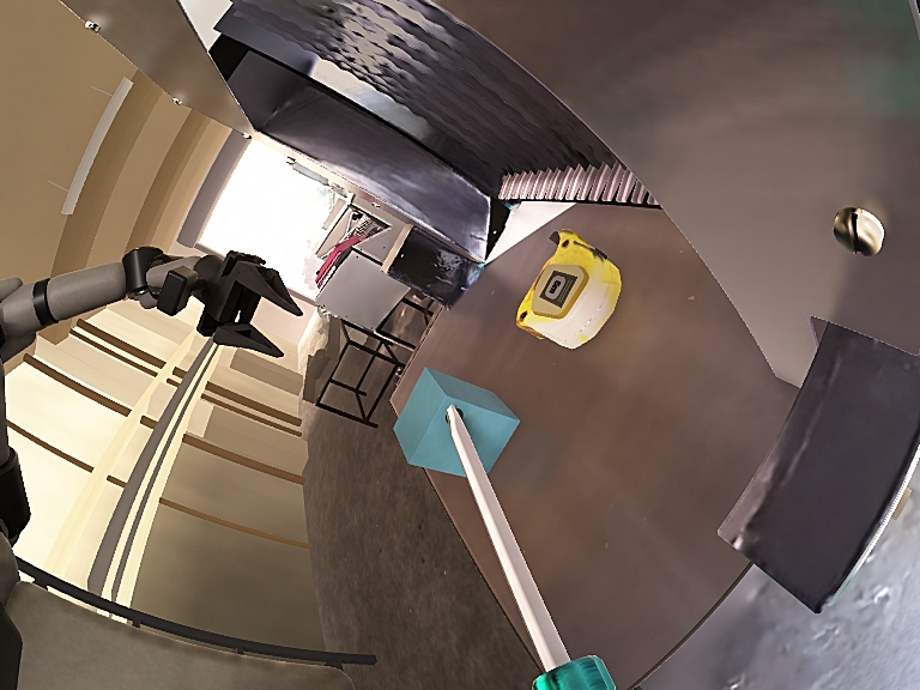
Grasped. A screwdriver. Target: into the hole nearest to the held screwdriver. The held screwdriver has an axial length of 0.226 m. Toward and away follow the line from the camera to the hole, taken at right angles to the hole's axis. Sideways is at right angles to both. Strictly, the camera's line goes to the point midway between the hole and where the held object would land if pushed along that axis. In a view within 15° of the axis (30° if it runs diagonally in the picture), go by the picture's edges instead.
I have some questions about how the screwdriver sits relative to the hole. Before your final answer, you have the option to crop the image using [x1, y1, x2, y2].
[400, 350, 520, 470]
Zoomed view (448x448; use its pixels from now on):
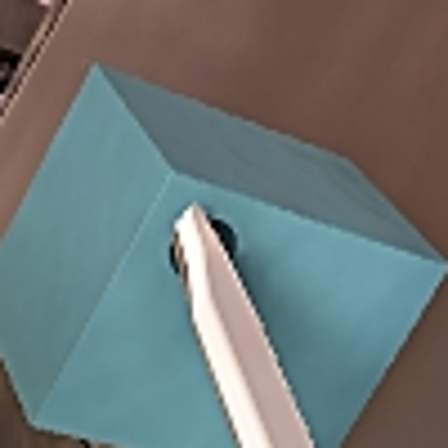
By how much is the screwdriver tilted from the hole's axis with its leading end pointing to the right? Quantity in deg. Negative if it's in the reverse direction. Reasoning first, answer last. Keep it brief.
Leading end at (184, 218)
30 mm back along its center line: (236, 361)
If it were straight, that would be at (270, 340)
The difference has a component of 39.7 px to the left
At about 8.59 px/mm, that's 39.7 / 8.59 = 4.6 mm
Its back end leans asin(4.6 / 30) = 9° that way, so its leading end points to the right
Answer: 9
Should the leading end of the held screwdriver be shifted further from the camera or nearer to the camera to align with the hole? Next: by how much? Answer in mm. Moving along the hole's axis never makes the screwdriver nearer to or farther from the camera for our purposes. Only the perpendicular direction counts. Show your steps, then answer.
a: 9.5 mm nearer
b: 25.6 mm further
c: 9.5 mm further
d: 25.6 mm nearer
Leading end at (184, 218), hole at (201, 250)
Gap along the axis ≈ 4.8 mm
Pushed straight in, it lands at (172, 202)
Its miss has a component of 56.4 px nearer to the camera
Scale that way ≈ 5.91 px/mm
Offset = 56.4 / 5.91 = 9.5 mm
Answer: c
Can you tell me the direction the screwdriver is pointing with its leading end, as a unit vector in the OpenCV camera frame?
[-0.23, -0.43, 0.88]
